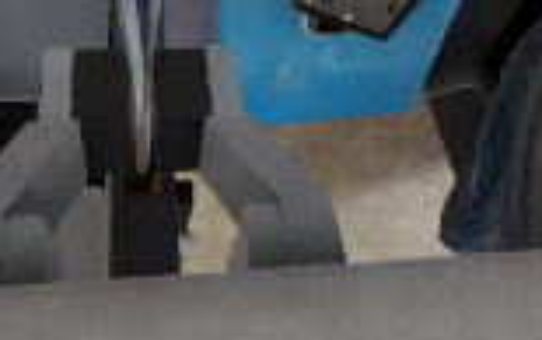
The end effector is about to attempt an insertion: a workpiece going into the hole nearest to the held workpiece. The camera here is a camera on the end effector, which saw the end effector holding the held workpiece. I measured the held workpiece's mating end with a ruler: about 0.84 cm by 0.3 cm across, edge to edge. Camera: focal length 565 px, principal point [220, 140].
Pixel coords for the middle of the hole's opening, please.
[143, 167]
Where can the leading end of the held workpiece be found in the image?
[144, 164]
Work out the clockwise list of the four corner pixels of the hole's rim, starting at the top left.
[124, 143], [159, 144], [162, 192], [125, 192]
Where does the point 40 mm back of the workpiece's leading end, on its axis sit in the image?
[141, 50]
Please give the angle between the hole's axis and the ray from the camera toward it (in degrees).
34°
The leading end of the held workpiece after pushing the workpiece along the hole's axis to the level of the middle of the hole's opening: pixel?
[143, 168]
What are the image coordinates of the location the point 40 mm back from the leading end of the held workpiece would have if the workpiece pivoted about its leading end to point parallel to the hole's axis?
[164, 40]
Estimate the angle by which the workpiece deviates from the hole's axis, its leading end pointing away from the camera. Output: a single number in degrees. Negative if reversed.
5
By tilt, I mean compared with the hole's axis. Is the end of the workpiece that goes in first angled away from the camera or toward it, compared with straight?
away
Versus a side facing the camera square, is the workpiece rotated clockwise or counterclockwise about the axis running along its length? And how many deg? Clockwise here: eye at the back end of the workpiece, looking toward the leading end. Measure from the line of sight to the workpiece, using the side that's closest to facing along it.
Hard to tell from this view: somewhere between 18° clockwise and 11° counterclockwise. A closer look or another angle would help.
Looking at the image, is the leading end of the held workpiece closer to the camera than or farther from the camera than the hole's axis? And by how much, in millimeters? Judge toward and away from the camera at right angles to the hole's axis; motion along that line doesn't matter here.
0 mm
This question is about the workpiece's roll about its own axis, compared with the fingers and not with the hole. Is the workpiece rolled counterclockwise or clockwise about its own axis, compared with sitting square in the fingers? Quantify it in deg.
Can't tell exactly from this view: somewhere between 16° clockwise and 12° counterclockwise. I'd look again from closer, or from another side.
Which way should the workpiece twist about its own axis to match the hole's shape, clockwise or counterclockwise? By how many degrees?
Can't tell exactly from this view: probably between 6° counterclockwise and 34° counterclockwise. I'd look again from closer, or from another side.
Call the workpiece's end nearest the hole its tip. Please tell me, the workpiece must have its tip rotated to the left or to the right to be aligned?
To the left.
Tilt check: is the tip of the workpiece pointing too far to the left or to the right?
right
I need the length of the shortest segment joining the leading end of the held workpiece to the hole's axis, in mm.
0 mm
